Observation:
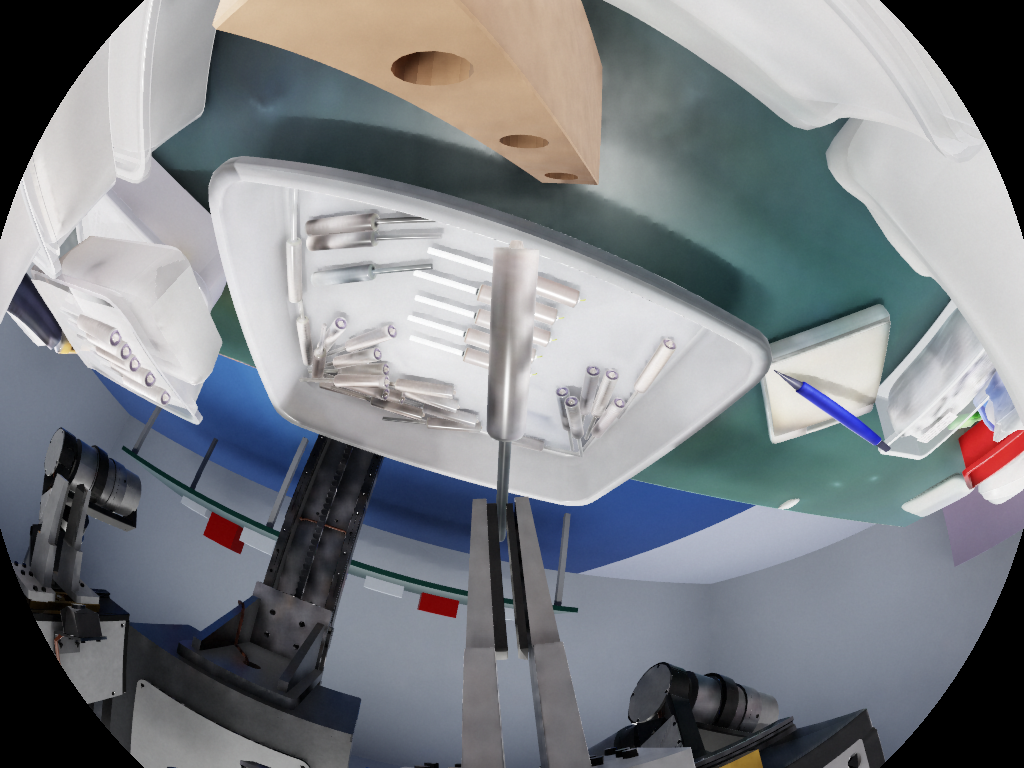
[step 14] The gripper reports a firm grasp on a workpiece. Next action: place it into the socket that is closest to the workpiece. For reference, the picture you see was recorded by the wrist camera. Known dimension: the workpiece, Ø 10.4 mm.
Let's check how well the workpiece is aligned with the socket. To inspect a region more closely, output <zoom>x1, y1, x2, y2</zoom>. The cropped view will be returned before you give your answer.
<zoom>360, 20, 720, 380</zoom>
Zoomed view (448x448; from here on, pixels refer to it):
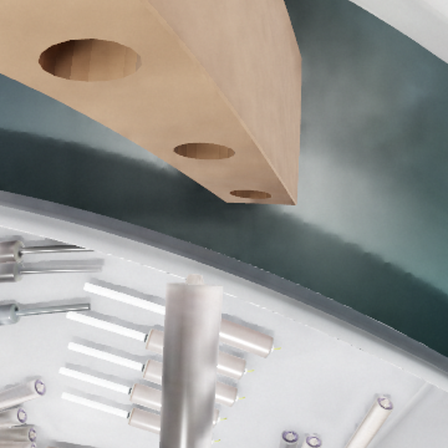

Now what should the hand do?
It's lined up and straight, so slide it straight in.

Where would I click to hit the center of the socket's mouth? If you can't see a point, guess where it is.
(204, 151)

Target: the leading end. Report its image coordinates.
(195, 273)

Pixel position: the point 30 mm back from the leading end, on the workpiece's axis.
(186, 427)

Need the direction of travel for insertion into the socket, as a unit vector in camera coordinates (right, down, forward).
[0.05, -0.93, -0.36]

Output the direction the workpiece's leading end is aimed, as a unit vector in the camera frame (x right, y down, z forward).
[0.06, -0.93, -0.37]

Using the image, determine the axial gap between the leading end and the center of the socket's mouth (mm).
24 mm

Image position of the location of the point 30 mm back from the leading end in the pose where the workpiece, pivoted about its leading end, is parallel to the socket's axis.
(186, 428)

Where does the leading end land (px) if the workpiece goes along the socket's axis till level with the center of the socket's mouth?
(202, 151)
